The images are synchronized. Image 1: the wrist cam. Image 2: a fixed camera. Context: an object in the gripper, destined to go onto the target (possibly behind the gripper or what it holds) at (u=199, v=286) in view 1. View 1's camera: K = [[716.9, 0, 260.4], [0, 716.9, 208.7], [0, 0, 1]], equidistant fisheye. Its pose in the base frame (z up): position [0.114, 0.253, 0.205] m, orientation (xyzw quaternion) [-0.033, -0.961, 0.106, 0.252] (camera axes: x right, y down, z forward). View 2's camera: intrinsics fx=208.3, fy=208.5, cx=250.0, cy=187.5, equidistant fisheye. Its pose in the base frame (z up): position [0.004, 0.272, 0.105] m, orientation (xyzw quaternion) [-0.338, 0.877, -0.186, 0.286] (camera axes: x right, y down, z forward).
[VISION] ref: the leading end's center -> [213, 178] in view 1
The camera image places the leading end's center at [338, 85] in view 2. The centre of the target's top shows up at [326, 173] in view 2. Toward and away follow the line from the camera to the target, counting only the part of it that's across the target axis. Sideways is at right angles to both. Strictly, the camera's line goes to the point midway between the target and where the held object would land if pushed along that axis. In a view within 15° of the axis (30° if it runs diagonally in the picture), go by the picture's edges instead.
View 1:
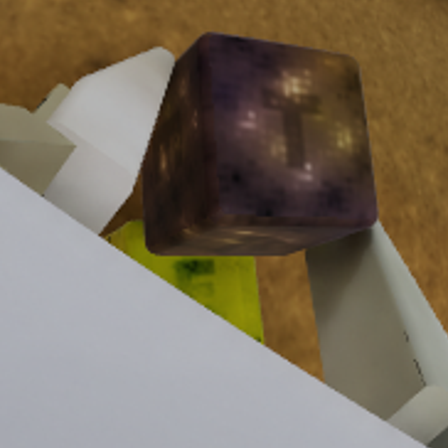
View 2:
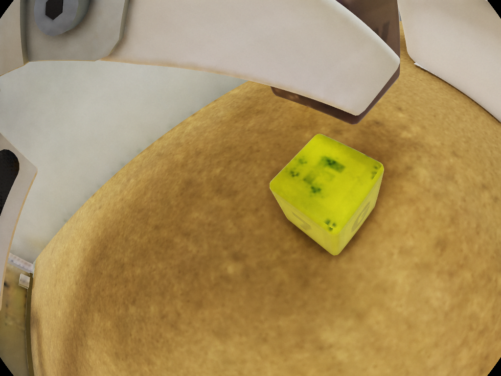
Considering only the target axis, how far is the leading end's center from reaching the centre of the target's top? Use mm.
26.0 mm

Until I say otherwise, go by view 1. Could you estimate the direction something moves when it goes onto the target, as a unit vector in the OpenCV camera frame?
[-0.48, 0.22, 0.85]

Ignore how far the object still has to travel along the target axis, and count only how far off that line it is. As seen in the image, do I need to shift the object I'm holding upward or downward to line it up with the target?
downward

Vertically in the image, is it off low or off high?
High

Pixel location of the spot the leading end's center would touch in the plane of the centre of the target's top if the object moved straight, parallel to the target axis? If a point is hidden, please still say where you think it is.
[171, 204]

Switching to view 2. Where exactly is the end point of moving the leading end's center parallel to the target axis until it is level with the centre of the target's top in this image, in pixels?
[343, 134]

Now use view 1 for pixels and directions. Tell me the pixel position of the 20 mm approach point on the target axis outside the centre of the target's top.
[233, 275]

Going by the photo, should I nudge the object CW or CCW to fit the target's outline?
Nudge it 2.4° CCW.

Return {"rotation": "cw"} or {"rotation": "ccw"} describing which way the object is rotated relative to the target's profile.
{"rotation": "cw"}

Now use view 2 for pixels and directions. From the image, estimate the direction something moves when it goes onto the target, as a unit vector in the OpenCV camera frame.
[0.38, 0.52, 0.77]

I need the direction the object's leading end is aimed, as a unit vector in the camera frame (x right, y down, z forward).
[0.37, 0.52, 0.77]

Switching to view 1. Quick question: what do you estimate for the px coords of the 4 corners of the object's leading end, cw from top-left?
[136, 97], [274, 112], [287, 256], [142, 256]

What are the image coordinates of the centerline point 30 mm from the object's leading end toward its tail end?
[279, 138]

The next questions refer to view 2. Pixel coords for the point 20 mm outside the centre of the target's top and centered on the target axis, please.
[320, 137]
